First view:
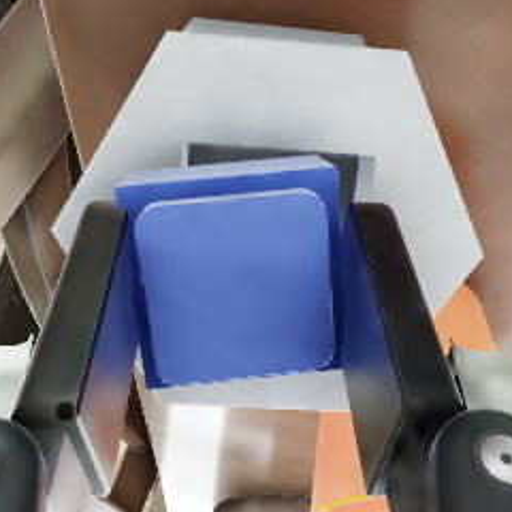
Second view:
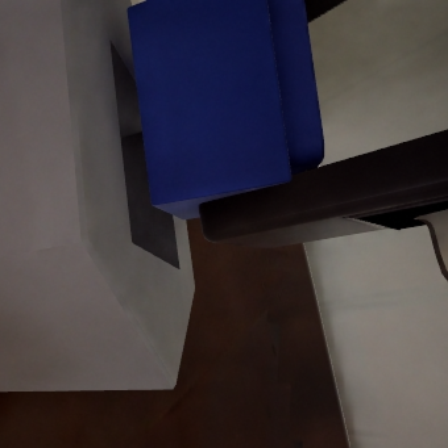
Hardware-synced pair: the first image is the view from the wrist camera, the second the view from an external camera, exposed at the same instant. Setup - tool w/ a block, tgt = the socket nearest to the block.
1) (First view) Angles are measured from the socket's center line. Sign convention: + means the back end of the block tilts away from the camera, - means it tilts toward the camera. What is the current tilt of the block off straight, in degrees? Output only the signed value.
-2
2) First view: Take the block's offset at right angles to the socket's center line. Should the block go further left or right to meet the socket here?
right
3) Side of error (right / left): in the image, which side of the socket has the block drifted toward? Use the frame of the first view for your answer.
Left
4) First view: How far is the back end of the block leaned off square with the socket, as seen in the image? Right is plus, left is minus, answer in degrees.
2°
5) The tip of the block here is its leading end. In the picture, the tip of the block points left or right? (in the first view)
left
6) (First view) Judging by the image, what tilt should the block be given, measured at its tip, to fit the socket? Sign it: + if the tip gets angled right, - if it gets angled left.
2°
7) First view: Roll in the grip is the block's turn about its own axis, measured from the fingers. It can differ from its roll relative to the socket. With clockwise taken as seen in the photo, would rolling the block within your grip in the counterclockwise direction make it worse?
Yes
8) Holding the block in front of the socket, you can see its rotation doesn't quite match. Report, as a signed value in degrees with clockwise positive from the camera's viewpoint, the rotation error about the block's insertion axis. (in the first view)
-9 degrees
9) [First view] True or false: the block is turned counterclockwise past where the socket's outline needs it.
True
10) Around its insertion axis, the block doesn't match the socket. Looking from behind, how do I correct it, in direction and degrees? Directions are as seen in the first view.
Clockwise by 9°
